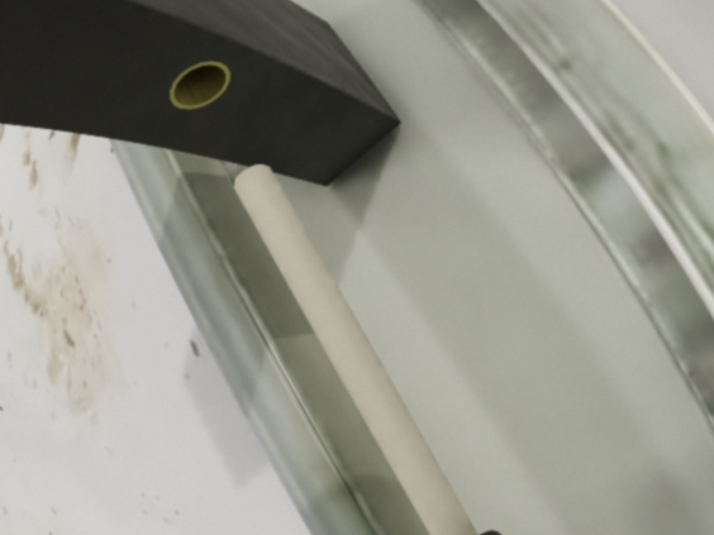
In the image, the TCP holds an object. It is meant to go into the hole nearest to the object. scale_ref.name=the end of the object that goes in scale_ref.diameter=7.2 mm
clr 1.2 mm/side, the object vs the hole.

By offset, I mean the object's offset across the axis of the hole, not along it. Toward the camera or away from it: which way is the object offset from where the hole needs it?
Away
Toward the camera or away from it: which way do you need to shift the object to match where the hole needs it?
Toward
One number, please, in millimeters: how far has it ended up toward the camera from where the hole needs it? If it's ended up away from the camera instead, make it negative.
-8.8 mm
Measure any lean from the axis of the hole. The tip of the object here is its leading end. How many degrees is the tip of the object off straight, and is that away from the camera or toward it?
8°, toward the camera
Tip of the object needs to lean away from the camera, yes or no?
Yes
